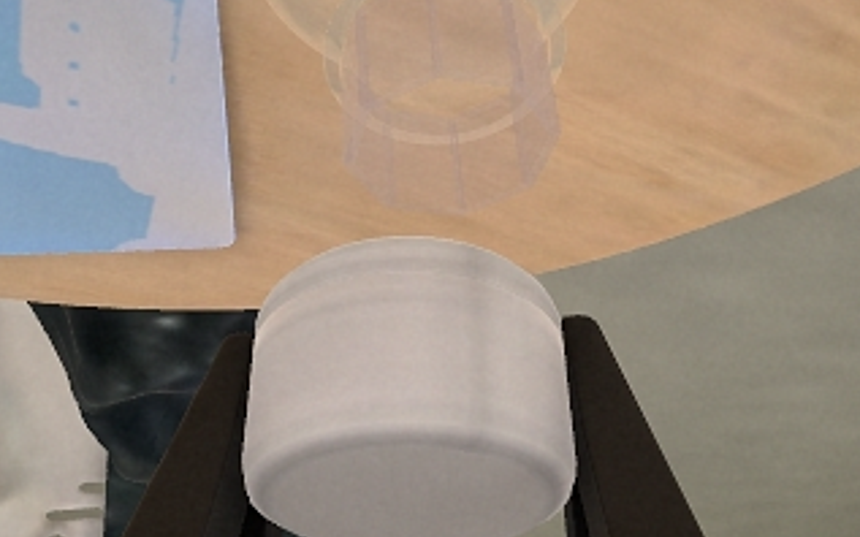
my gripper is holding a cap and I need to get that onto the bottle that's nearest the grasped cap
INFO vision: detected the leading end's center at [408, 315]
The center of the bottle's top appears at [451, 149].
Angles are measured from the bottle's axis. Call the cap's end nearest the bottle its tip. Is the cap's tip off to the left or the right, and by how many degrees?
The right, 3°

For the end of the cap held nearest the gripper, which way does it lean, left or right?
left

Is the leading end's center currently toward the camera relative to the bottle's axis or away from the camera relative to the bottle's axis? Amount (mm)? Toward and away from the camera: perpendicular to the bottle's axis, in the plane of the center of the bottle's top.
Toward, 2.1 mm

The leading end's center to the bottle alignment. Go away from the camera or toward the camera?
Away

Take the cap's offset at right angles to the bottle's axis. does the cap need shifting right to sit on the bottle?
yes

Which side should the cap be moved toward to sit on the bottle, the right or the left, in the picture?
right

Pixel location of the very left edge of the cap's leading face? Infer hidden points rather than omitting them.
[265, 321]

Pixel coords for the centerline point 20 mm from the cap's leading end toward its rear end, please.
[408, 488]

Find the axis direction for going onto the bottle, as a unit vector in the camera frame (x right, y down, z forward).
[-0.06, -0.84, 0.55]

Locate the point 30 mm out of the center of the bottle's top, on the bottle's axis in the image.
[474, 358]

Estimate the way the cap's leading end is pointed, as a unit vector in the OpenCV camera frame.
[0.00, -0.84, 0.55]

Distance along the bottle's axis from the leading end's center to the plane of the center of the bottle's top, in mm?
25.2 mm

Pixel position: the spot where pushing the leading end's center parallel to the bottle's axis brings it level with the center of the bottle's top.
[396, 142]

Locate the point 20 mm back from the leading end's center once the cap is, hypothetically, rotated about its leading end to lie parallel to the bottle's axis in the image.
[420, 488]
